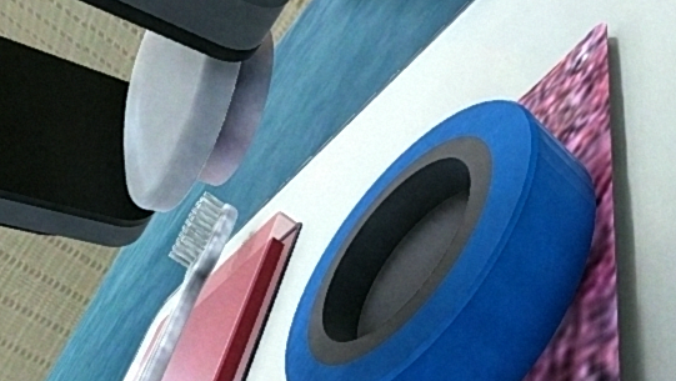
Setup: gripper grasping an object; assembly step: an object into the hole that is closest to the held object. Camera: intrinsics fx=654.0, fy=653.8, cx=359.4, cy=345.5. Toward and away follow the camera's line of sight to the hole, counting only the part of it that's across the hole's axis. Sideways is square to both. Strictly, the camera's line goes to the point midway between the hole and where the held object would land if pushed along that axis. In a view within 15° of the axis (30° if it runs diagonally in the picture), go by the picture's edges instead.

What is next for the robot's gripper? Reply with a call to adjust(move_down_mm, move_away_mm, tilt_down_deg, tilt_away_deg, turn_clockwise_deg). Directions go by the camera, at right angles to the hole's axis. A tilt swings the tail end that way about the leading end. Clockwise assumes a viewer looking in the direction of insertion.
adjust(2.4, 2.1, -15, 13, 0)
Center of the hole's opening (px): x=389, y=248
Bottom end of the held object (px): x=235, y=106
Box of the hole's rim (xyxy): [322, 157, 470, 342]
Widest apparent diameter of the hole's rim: 221 px
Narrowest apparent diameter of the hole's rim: 84 px
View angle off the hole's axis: 68°
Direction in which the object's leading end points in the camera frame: [0.82, 0.18, 0.54]
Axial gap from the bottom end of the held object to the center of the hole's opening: 27 mm
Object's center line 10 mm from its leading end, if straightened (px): x=160, y=48
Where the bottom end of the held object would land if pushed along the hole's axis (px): x=405, y=237
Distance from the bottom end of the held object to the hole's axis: 3 mm
